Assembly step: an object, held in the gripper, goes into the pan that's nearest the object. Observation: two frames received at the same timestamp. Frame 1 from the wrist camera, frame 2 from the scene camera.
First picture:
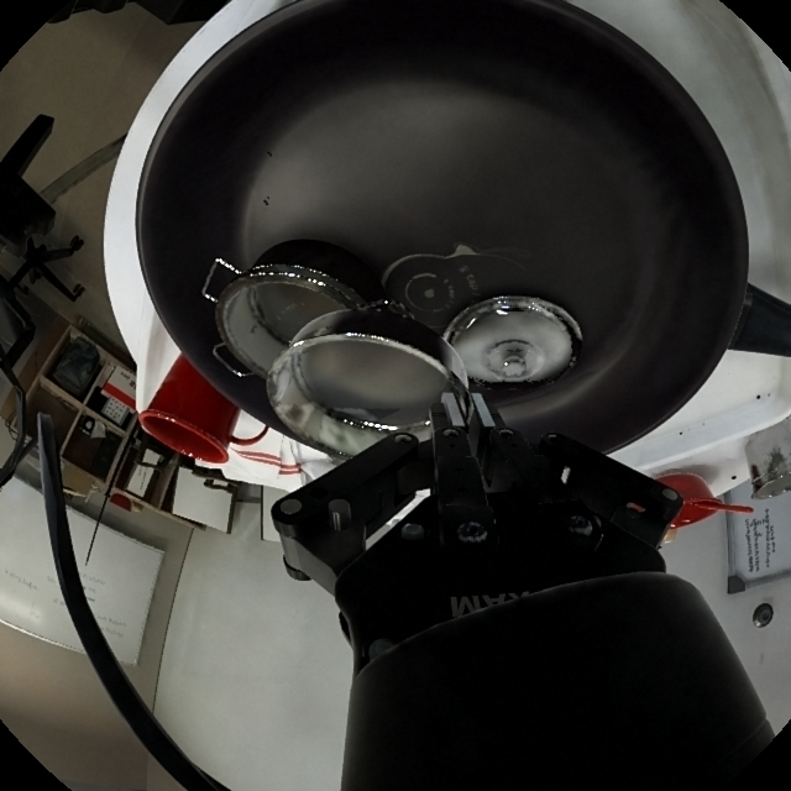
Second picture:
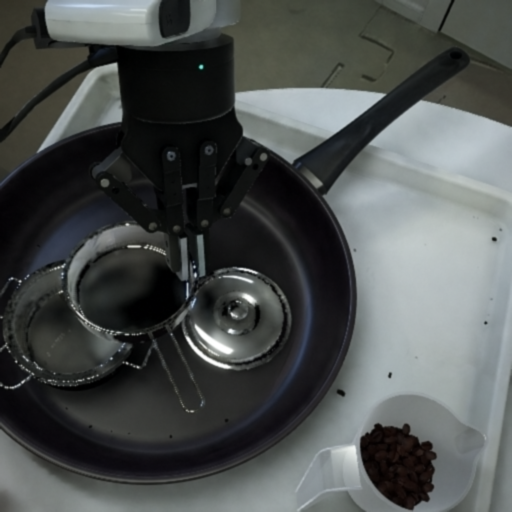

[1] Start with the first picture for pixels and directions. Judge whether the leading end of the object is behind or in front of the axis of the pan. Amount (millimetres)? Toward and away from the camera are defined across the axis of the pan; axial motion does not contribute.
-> Behind, 13 mm
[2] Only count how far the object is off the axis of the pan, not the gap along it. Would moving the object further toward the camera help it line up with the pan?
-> Yes
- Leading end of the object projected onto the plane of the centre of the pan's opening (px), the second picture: (134, 295)
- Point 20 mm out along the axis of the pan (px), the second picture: (157, 263)
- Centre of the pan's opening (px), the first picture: (424, 360)
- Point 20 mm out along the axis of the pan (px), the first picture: (418, 394)
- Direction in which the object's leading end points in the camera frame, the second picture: [-0.08, 0.56, 0.82]
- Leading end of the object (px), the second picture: (133, 292)
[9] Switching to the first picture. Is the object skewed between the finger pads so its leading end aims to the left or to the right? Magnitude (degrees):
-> Right, 7 deg
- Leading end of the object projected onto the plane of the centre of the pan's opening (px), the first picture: (378, 367)
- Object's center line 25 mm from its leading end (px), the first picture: (366, 416)
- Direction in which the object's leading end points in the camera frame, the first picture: [0.14, -0.77, 0.63]
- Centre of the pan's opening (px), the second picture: (158, 275)
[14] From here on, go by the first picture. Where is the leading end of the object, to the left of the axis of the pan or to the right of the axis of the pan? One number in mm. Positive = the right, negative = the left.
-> -21
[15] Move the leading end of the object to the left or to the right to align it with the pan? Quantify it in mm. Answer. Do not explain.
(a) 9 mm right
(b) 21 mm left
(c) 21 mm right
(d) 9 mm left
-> c
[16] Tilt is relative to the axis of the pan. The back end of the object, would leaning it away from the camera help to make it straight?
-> Yes
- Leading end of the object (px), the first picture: (376, 376)
